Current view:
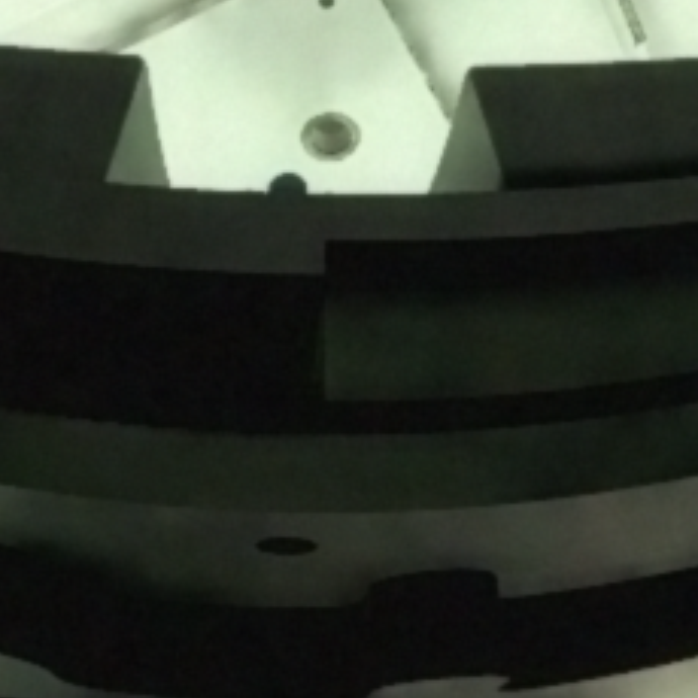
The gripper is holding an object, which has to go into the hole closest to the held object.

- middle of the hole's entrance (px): (331, 137)
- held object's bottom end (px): (287, 189)
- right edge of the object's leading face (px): (307, 188)
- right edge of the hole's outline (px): (351, 135)
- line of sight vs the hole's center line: 29°
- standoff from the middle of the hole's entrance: 17 mm
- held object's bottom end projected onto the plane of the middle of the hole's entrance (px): (287, 148)
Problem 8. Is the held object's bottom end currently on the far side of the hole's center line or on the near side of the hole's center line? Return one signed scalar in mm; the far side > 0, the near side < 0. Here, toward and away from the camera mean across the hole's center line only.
2
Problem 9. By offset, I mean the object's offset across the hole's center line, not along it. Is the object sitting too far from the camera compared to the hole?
Yes
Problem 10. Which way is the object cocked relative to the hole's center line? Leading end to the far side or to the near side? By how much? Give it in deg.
Unclear from this view: probably between 12° to the near side and 29° to the far side. A closer look or another angle would help.
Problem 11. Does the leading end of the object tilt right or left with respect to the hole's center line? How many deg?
Hard to tell from this view: somewhere between 18° left and 23° right. A closer look or another angle would help.
